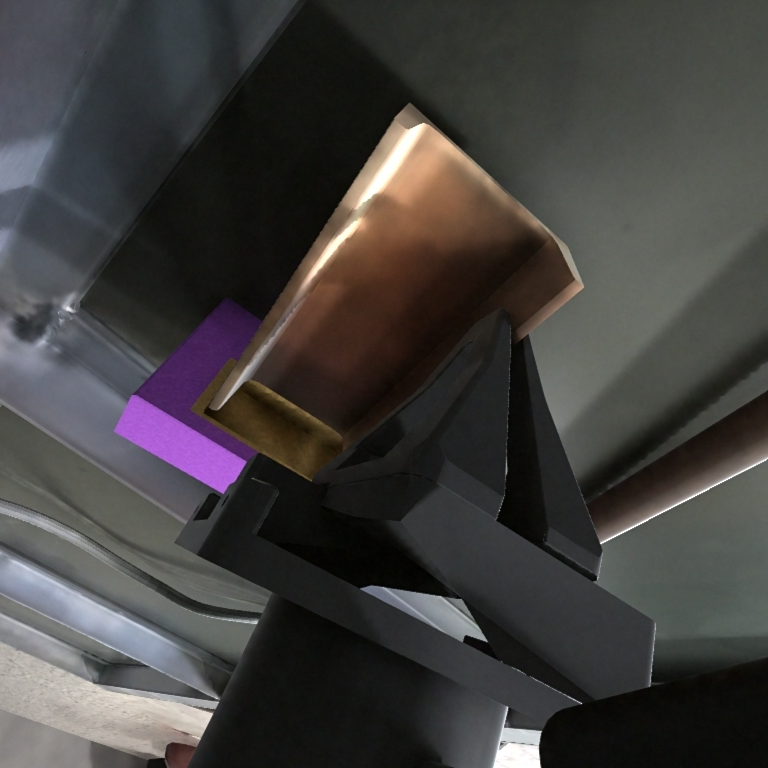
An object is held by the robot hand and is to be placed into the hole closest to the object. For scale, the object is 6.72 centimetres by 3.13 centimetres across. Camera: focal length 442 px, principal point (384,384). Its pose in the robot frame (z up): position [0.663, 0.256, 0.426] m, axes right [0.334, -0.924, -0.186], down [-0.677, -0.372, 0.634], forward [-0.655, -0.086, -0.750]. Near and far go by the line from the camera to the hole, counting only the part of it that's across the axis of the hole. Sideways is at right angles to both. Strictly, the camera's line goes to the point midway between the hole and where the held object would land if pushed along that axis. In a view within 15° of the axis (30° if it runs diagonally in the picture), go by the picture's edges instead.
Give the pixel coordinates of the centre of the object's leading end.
(290,423)

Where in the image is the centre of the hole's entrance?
(285,429)

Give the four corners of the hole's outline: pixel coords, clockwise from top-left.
(237,365), (353,443), (335,494), (202,412)

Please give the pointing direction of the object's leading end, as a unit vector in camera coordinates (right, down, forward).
[-0.58, 0.57, 0.58]

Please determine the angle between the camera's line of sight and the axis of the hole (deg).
40°

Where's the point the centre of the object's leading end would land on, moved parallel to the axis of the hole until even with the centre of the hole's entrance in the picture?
(285,429)

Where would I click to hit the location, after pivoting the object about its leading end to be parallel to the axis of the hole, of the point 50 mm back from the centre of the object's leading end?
(352,361)

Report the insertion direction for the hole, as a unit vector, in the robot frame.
[-0.95, 0.30, 0.00]

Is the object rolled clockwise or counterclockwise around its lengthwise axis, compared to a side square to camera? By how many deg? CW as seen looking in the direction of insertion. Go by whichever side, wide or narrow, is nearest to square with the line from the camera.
Counterclockwise, 12°

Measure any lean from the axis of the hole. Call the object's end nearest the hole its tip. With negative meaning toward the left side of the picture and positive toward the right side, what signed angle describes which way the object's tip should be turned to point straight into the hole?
-2°

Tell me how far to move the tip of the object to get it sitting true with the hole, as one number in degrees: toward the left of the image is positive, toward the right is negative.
2°

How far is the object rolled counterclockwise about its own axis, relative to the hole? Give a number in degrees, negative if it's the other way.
1

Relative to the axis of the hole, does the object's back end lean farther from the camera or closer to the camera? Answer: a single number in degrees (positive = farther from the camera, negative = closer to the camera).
2

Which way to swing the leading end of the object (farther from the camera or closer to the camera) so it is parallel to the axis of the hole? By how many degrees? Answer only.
Farther, 2°
